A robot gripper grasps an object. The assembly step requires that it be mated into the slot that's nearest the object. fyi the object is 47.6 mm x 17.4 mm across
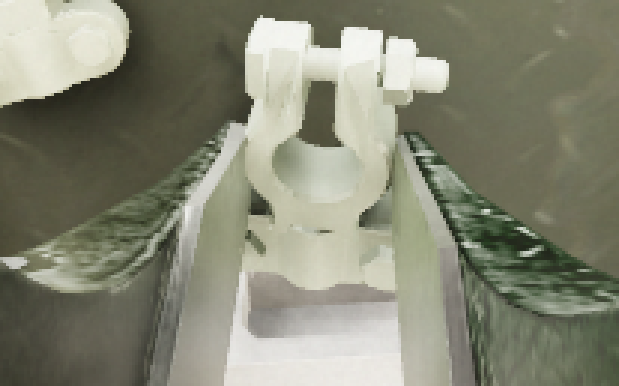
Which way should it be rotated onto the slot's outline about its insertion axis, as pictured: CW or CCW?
CCW

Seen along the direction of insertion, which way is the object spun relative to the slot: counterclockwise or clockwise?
It's spun clockwise.

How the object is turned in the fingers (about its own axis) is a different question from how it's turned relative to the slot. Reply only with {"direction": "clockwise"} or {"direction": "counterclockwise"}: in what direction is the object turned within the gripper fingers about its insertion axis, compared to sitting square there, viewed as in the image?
{"direction": "clockwise"}

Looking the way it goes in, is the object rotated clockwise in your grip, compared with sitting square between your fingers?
Yes

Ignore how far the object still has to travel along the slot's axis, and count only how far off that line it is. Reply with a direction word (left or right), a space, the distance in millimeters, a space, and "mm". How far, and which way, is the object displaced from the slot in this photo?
left 7 mm

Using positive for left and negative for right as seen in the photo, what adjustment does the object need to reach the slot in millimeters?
-7 mm

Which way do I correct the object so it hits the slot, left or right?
right
